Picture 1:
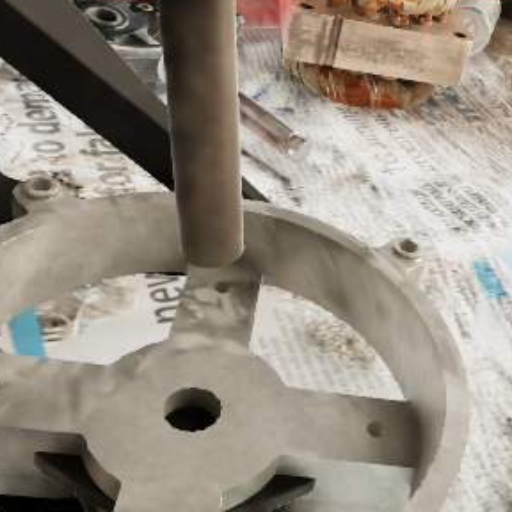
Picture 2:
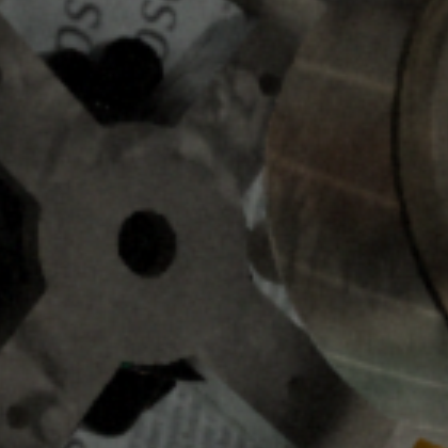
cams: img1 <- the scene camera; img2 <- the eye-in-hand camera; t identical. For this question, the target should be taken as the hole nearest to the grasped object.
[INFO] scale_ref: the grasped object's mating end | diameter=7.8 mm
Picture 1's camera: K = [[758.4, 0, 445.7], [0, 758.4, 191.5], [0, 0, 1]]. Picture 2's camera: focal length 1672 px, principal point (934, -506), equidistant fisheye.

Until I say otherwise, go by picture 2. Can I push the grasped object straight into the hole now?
No. Swing the grasped object's back end 6° down in the image and 7° away from the camera, pivoting on its leading end. Then push it straight in.
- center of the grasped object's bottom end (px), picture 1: (212, 249)
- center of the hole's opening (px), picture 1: (192, 408)
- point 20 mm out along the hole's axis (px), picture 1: (206, 309)
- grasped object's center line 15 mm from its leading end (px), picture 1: (206, 147)
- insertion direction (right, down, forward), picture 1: [-0.27, 0.82, 0.51]
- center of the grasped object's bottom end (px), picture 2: (279, 249)
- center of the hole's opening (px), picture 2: (147, 243)
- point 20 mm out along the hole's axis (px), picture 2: (231, 249)
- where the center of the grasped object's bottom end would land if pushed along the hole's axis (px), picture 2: (145, 241)
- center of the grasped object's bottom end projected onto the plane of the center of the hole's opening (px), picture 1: (189, 408)
